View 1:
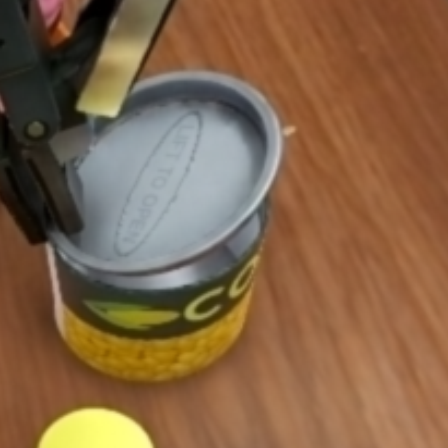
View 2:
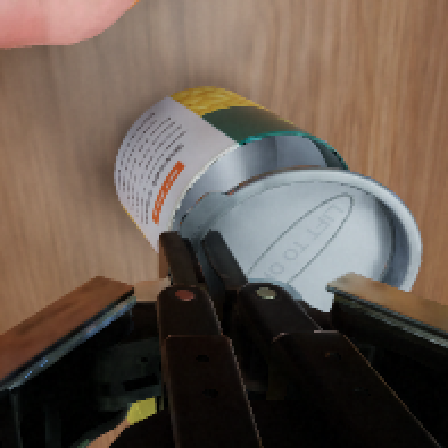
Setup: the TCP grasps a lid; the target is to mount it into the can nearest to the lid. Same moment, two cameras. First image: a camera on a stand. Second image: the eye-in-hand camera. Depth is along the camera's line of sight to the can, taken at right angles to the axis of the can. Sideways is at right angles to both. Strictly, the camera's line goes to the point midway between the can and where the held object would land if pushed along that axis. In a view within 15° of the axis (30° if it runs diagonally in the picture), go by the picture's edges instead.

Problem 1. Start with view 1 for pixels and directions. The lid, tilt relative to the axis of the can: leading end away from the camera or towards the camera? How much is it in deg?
away, 6°
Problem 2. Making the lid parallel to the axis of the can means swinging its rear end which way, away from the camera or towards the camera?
away
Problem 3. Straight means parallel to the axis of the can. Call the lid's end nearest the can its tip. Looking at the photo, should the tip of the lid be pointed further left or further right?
It should be pointed further left.
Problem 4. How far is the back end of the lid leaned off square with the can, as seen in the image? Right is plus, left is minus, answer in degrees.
-17°
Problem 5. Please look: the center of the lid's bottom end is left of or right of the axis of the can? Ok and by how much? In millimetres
right, 2.1 mm
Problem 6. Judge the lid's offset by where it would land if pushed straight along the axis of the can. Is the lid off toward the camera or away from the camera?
toward the camera
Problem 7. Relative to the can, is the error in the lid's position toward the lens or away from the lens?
Toward the lens
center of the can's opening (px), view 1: (151, 206)
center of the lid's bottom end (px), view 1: (160, 186)
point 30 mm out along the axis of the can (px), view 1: (154, 137)
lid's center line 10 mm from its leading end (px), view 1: (150, 167)
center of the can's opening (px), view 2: (264, 228)
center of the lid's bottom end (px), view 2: (289, 254)
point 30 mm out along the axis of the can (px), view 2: (321, 279)
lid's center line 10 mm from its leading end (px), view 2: (297, 273)
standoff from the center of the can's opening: 12.0 mm
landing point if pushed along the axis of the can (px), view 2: (268, 235)
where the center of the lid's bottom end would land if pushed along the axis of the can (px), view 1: (159, 213)
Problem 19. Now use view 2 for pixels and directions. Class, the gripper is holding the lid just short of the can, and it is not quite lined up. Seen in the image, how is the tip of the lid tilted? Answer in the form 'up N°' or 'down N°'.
up 15°
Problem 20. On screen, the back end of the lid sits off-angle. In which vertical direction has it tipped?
Down
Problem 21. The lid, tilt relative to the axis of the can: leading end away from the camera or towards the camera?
away
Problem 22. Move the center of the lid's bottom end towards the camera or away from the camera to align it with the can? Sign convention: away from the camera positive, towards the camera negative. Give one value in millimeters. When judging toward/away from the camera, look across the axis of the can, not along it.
-3.2
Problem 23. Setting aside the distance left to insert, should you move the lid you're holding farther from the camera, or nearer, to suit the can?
Nearer
